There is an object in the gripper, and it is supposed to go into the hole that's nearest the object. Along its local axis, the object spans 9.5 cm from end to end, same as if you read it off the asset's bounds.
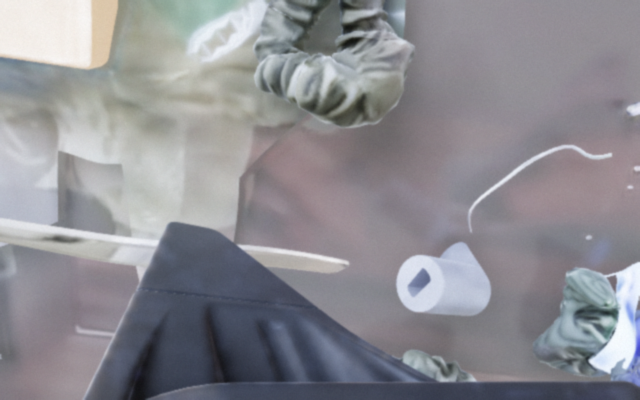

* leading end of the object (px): (344, 267)
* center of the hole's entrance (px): (418, 283)
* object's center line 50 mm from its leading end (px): (170, 247)
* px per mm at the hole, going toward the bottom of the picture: 3.4
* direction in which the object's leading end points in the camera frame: [0.74, 0.18, 0.65]
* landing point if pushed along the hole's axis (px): (400, 275)
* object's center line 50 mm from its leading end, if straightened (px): (170, 242)
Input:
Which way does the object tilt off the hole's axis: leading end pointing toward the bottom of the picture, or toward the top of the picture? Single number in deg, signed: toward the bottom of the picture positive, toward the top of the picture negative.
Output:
-1
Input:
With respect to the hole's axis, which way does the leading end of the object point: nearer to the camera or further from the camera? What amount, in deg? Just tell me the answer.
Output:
0 degrees
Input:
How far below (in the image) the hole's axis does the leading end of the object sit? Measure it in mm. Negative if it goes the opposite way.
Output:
-1.5
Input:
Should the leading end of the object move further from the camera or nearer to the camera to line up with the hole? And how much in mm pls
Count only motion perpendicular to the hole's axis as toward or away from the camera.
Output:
nearer, 7.1 mm
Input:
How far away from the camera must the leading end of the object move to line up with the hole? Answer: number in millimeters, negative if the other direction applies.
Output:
-7.1
